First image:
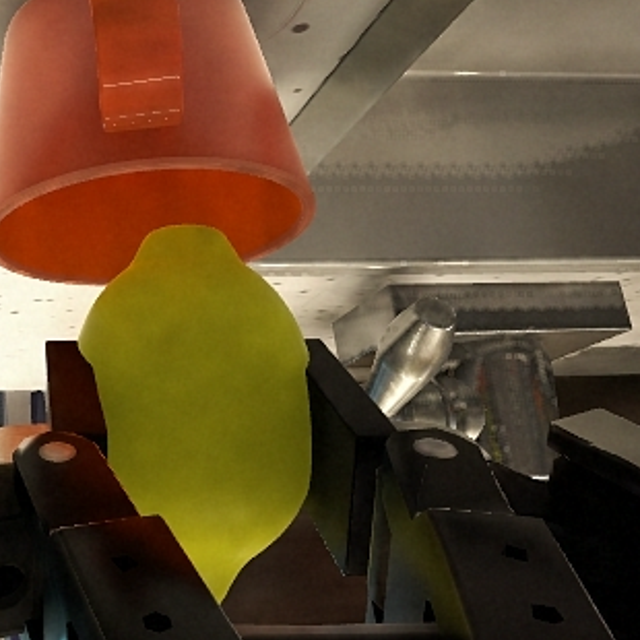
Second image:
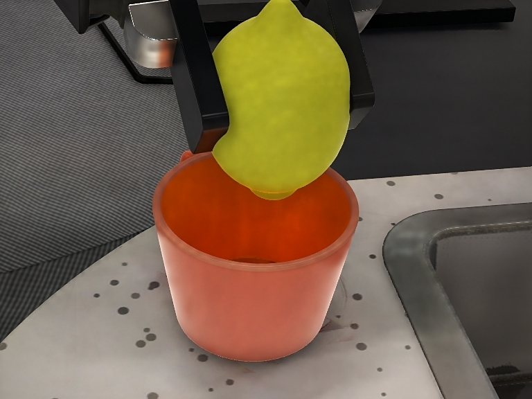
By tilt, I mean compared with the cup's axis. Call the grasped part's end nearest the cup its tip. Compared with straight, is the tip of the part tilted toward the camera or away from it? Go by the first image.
The tip is tilted 5° toward the camera.
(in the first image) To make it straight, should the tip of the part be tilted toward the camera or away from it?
The tip should be tilted 5° away from the camera.
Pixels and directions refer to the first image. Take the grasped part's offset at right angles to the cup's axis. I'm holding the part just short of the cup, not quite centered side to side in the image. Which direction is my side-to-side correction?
Leftward.
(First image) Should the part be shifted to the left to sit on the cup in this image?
Yes
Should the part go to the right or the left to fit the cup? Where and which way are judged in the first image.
It should go to the left.
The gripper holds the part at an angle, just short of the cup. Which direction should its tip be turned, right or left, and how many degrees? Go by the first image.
Left, 4 degrees
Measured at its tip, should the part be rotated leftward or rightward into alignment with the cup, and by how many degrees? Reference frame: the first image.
Leftward, 4°
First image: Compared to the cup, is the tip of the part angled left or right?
Right.
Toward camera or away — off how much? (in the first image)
2.6 mm toward the camera.
